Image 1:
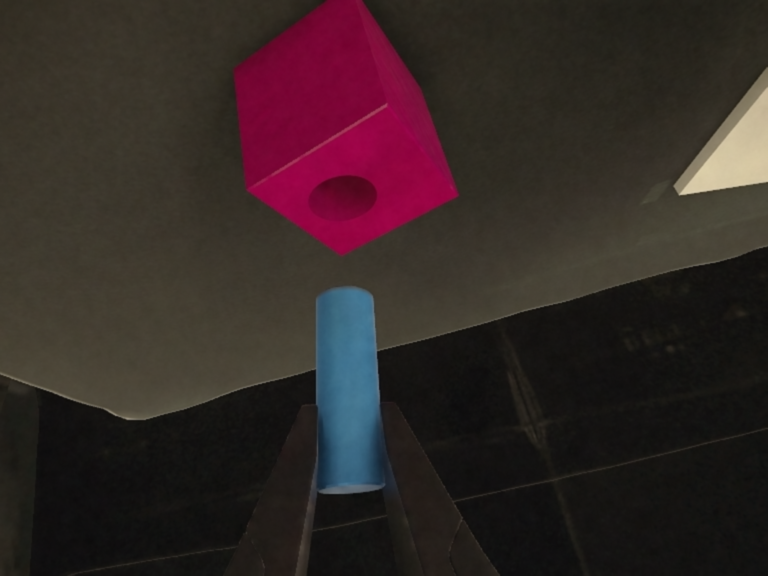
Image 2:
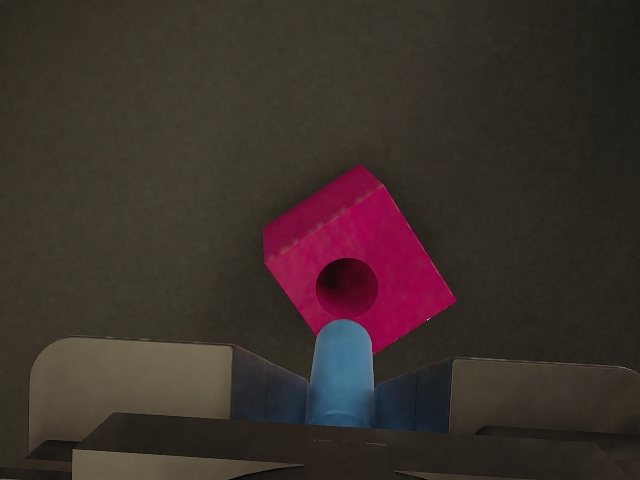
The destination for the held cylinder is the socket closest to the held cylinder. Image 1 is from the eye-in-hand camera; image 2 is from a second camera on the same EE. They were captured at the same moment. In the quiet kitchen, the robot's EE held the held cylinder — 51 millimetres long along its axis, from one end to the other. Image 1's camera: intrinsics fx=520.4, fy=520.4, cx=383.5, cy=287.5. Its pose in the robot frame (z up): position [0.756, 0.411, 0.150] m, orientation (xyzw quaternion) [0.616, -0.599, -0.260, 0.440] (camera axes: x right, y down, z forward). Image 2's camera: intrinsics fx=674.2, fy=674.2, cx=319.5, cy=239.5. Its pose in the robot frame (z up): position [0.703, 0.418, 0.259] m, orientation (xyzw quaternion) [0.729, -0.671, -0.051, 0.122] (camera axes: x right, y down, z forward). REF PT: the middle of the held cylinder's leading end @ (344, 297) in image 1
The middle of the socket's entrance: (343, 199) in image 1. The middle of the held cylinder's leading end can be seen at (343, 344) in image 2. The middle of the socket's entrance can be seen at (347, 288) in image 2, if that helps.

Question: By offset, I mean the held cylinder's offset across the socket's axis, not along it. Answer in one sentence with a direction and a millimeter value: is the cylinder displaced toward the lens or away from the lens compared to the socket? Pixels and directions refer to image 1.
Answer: It is displaced 7 mm away from the lens.
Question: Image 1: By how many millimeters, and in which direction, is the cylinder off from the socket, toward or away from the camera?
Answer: 7 mm away from the camera
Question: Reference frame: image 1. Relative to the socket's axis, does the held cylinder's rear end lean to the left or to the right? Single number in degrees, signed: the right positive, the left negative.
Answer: -8
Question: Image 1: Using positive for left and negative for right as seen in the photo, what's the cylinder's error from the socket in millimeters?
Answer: +5 mm
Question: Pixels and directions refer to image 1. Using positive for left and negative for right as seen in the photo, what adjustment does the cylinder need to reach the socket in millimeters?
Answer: -5 mm
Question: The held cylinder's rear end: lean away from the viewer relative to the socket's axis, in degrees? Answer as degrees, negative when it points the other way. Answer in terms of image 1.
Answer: 1
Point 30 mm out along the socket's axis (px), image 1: (362, 285)
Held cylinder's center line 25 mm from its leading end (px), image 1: (348, 383)
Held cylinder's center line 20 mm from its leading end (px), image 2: (342, 377)
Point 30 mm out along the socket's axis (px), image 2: (360, 321)
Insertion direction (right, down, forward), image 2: [-0.09, -0.25, 0.97]
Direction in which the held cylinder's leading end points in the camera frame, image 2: [0.05, -0.28, 0.96]
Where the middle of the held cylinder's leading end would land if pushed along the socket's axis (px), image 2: (333, 309)
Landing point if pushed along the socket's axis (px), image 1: (328, 216)
